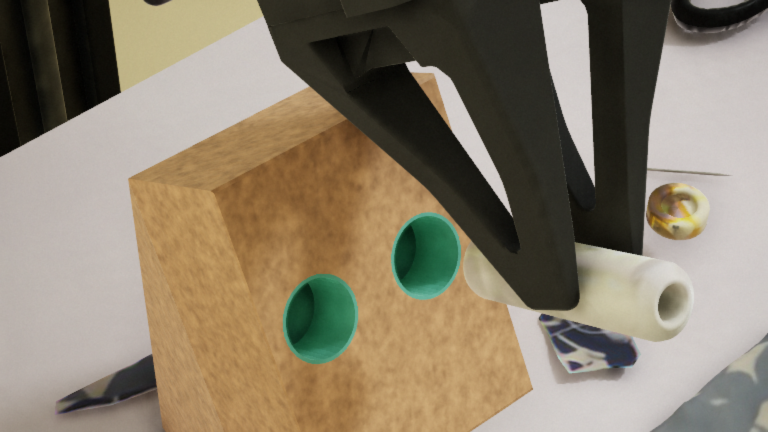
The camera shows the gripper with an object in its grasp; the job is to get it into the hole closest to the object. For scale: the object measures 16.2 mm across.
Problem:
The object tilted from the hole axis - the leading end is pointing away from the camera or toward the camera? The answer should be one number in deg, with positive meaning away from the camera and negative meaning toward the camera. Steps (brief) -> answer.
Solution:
Leading end at (485, 261)
50 mm back along its center line: (643, 297)
If it were straight, that would be at (643, 288)
The difference has a component of 2.2 px away from the camera
At about 3.55 px/mm, that's 2.2 / 3.55 = 0.6 mm
Its tail end leans asin(0.6 / 50) = 1° that way, so its leading end points toward the camera
So: -1
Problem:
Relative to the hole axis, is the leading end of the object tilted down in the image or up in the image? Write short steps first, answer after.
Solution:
Leading end at (485, 261)
50 mm back along its center line: (643, 297)
If it were straight, that would be at (643, 288)
The difference has a component of 9.2 px down in the image
At about 4.98 px/mm, that's 9.2 / 4.98 = 1.8 mm
Its tail end leans asin(1.8 / 50) = 2° that way, so its leading end points up in the image
So: up
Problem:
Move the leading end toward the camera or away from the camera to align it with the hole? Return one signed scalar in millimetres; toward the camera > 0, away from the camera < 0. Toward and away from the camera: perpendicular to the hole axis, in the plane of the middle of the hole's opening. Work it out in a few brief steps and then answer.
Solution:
Leading end at (485, 261), hole at (426, 256)
Gap along the axis ≈ 26.8 mm
Pushed straight in, it lands at (412, 248)
Its miss has a component of 14.8 px toward the camera
Scale that way ≈ 3.35 px/mm
Offset = 14.8 / 3.35 = 4.4 mm
So: -4.4
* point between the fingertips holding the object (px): (586, 291)
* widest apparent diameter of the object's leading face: 65 px
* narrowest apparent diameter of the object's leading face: 49 px
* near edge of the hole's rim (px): (394, 250)
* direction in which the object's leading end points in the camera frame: [-0.59, -0.13, 0.80]
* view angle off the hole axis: 38°
